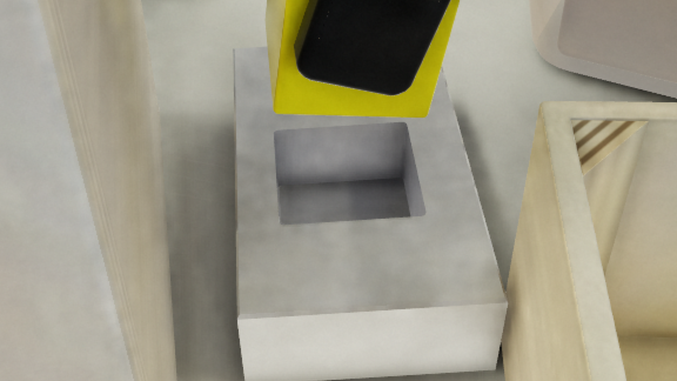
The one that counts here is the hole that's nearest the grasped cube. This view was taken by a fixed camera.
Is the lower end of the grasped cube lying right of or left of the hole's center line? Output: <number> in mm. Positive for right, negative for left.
-0.8

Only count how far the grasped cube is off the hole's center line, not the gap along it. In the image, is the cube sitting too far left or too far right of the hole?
Left

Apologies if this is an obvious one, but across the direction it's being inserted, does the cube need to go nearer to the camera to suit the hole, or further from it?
further

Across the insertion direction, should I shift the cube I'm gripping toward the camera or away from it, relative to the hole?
I should shift it away from the camera.

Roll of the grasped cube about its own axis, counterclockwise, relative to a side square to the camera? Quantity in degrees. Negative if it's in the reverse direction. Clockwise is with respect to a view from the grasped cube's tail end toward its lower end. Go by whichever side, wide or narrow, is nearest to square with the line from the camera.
+13

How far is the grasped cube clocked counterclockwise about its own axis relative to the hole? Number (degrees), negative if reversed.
+1

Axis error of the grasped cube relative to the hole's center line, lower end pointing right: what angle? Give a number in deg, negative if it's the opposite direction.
-8
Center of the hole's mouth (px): (346, 170)
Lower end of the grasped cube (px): (342, 68)
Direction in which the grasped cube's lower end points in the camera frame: [-0.09, 0.68, 0.73]
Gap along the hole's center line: 29.8 mm
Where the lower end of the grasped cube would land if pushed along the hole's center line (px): (342, 176)
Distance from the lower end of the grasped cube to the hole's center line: 2.1 mm
